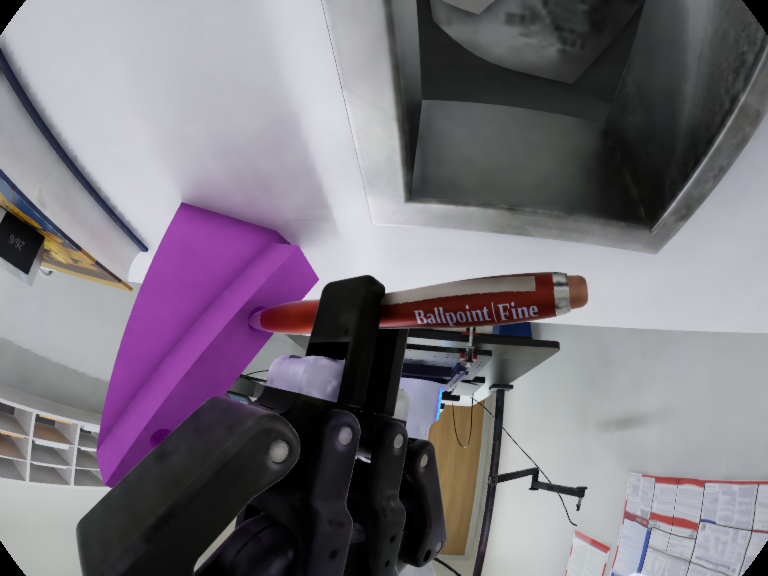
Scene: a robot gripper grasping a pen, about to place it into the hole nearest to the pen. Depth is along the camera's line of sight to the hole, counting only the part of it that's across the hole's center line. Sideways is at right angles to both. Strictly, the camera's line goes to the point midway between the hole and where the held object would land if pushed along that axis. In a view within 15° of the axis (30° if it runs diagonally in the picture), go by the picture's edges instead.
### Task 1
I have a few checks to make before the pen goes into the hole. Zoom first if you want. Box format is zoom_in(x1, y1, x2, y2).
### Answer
zoom_in(200, 280, 310, 390)
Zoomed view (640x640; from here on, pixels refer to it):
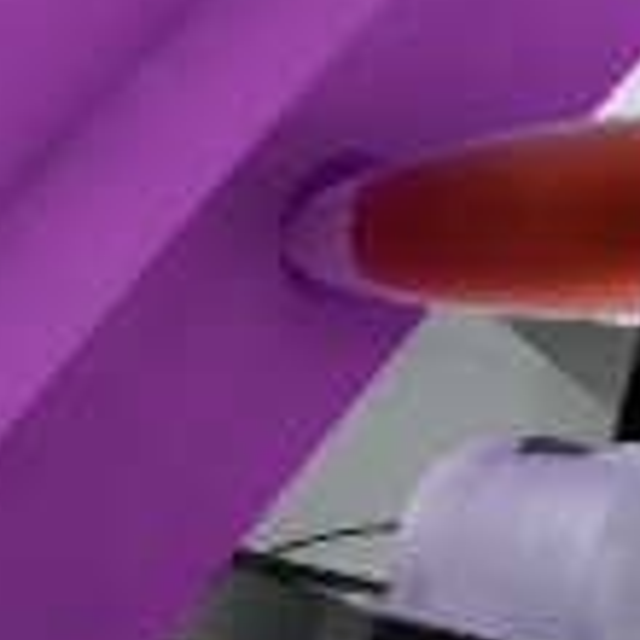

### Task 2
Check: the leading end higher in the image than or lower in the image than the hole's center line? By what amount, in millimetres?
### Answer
lower, 2.3 mm

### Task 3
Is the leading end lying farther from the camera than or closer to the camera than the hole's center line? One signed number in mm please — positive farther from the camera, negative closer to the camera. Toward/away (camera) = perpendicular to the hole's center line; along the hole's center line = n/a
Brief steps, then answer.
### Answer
Leading end at (297, 239), hole at (349, 233)
Gap along the axis ≈ 1.7 mm
Pushed straight in, it lands at (287, 234)
Its miss has a component of 56.5 px closer to the camera
Scale that way ≈ 9.91 px/mm
Offset = 56.5 / 9.91 = 5.7 mm
Answer: -5.7

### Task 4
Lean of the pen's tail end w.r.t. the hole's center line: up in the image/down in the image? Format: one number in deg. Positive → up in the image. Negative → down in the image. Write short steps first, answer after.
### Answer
Leading end at (297, 239)
30 mm back along its center line: (521, 225)
If it were straight, that would be at (509, 338)
The difference has a component of 107.4 px up in the image
At about 14.33 px/mm, that's 107.4 / 14.33 = 7.5 mm
Its tail end leans asin(7.5 / 30) = 14° that way, so its leading end points down in the image
Answer: 14

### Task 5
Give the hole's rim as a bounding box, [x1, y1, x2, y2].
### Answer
[277, 150, 417, 313]

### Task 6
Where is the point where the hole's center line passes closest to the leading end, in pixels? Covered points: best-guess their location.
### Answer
(359, 237)
